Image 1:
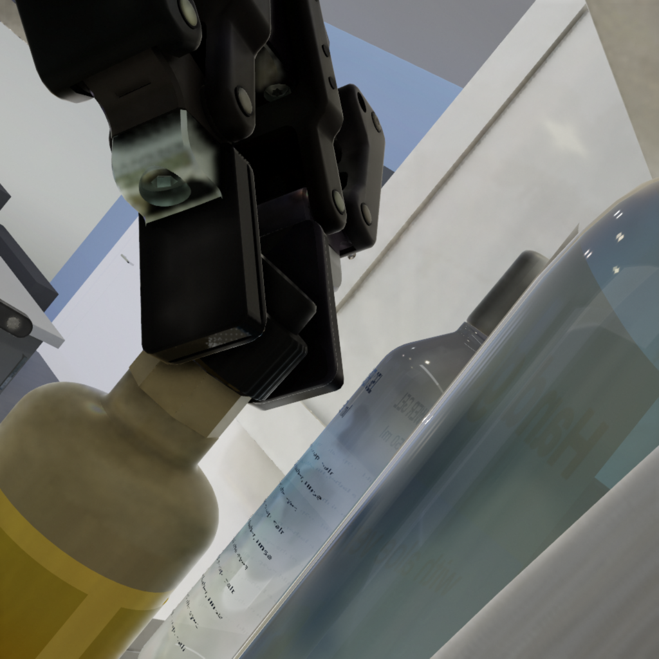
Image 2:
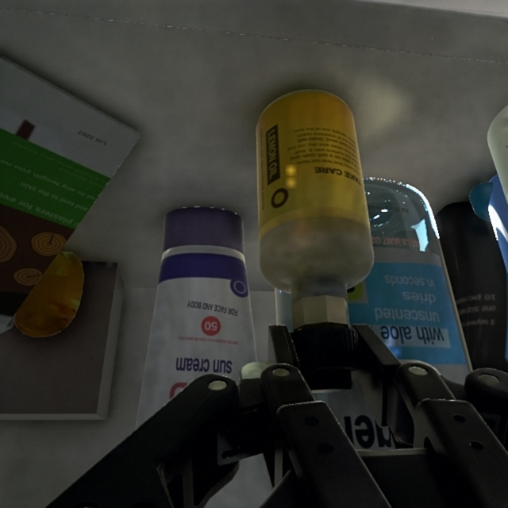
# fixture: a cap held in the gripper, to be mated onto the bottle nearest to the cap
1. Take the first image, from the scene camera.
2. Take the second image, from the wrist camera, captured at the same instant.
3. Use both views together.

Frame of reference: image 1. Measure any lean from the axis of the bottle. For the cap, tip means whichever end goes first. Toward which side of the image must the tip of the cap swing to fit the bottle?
Right
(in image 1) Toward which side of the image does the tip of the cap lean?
Left
